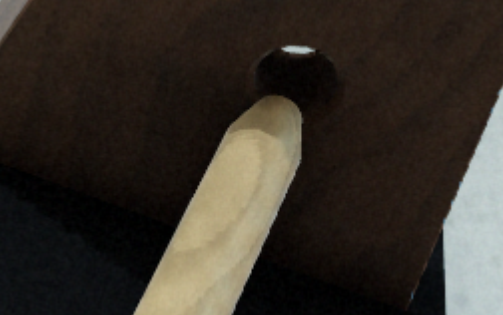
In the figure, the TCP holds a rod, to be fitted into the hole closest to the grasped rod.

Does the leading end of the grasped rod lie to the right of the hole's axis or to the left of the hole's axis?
Left

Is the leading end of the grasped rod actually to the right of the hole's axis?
No

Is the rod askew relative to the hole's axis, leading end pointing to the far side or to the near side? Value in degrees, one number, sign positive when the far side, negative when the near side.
3

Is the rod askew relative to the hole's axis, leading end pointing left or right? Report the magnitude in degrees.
13° right

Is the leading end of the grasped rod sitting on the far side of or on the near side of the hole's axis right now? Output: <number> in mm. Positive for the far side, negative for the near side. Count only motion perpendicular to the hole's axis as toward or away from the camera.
3

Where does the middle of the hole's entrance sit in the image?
[296, 84]

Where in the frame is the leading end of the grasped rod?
[278, 115]

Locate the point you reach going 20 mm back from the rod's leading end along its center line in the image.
[222, 232]

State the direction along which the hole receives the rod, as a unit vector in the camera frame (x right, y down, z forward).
[0.04, -0.59, 0.80]

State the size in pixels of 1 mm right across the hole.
9.7

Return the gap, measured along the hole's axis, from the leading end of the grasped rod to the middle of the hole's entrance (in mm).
2

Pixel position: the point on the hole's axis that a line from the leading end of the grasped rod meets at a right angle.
[295, 96]

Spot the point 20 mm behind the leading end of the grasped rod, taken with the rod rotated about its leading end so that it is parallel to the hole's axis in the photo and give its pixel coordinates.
[269, 247]
